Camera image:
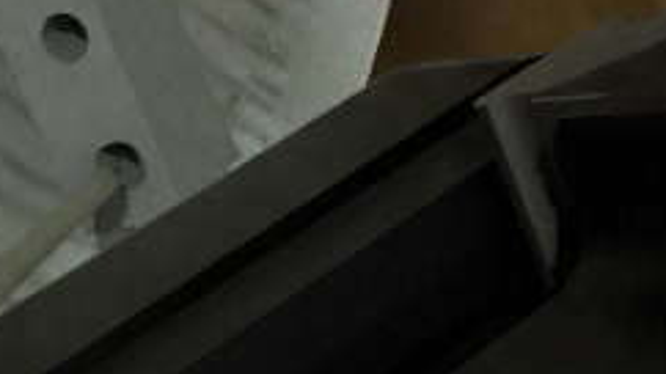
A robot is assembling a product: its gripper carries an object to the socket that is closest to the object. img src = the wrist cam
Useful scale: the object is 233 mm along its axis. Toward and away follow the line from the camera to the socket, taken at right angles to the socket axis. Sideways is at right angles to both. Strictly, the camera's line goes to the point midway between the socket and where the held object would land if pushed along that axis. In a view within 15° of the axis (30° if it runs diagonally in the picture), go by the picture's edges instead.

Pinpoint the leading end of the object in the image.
(117, 168)

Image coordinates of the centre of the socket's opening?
(120, 166)

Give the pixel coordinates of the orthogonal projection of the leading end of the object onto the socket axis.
(105, 180)

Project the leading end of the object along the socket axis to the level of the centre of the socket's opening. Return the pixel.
(132, 154)

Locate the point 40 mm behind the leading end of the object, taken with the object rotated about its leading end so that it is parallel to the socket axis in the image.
(21, 254)

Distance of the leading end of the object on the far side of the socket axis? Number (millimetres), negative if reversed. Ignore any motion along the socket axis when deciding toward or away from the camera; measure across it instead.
-4.3

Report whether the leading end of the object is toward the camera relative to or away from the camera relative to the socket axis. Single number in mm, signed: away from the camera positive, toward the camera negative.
-4.3

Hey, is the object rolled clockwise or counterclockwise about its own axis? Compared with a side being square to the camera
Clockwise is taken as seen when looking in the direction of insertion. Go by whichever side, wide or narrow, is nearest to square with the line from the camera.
clockwise
